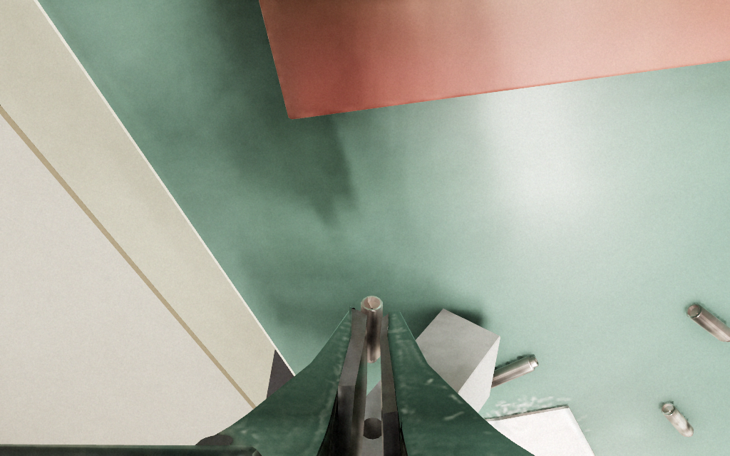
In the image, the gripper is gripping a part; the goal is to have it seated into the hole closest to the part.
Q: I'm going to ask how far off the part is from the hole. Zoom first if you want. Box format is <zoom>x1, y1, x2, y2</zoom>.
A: <zoom>260, 260, 450, 450</zoom>
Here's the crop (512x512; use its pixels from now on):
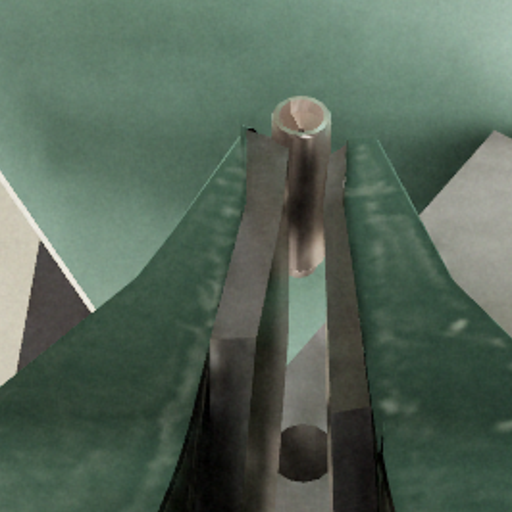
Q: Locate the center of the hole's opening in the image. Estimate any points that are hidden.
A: [303, 452]
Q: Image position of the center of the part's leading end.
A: [298, 264]
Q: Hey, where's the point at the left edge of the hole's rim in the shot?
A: [269, 453]
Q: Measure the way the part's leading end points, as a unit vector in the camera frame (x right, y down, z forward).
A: [-0.01, 0.79, 0.61]
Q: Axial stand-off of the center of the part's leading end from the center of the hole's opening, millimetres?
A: 18.7 mm
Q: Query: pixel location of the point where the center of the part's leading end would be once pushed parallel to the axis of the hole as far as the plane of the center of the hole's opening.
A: [300, 378]
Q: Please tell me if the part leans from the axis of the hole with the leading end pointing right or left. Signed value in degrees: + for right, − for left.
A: -1
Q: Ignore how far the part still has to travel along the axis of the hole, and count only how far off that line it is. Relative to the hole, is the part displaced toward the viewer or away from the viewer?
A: Away from the viewer
